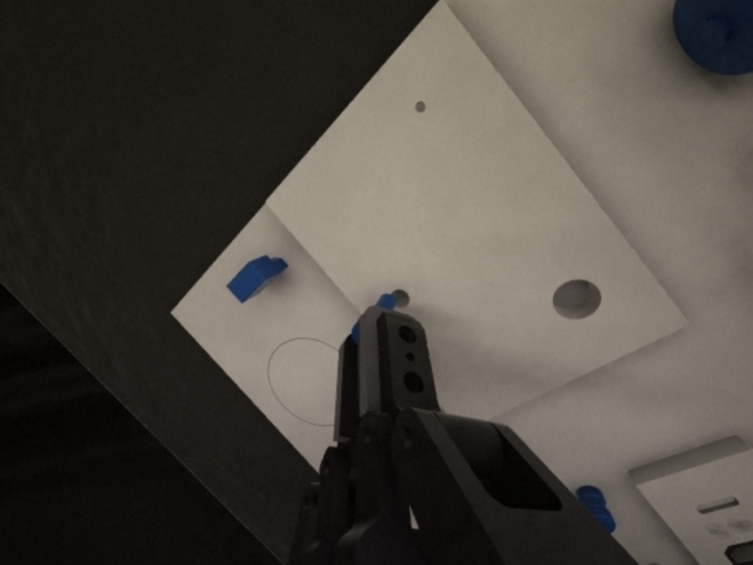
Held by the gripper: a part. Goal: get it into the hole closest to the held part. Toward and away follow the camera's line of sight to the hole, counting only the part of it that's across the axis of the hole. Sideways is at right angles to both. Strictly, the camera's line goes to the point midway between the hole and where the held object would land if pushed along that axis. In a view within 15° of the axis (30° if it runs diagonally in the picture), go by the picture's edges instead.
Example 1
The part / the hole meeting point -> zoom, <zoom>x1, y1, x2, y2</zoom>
<zoom>310, 250, 430, 370</zoom>
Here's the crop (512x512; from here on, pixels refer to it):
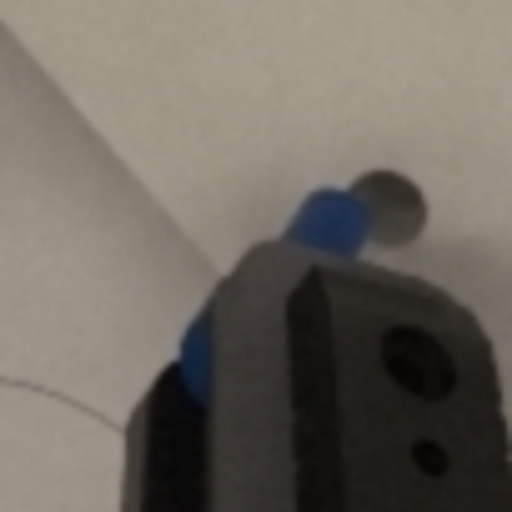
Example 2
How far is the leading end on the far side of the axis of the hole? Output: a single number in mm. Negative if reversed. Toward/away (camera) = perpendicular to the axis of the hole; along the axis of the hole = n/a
-1
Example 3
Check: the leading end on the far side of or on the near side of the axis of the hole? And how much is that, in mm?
1 mm to the near side
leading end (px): (336, 218)
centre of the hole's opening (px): (384, 210)
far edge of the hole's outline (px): (365, 243)
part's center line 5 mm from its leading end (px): (321, 244)
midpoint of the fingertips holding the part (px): (296, 415)
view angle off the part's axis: 36°
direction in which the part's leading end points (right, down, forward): [0.33, -0.45, 0.83]
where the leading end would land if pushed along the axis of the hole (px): (354, 188)
